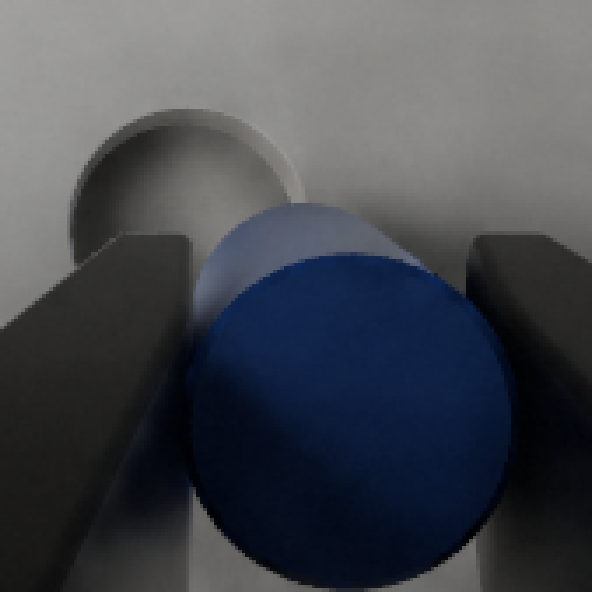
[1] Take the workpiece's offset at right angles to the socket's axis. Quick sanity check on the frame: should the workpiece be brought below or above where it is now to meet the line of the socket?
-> Above
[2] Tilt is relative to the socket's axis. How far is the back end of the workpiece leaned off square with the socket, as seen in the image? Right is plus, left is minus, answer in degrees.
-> -4°
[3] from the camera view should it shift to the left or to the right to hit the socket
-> to the left
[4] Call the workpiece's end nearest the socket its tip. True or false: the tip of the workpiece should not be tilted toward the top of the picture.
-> True
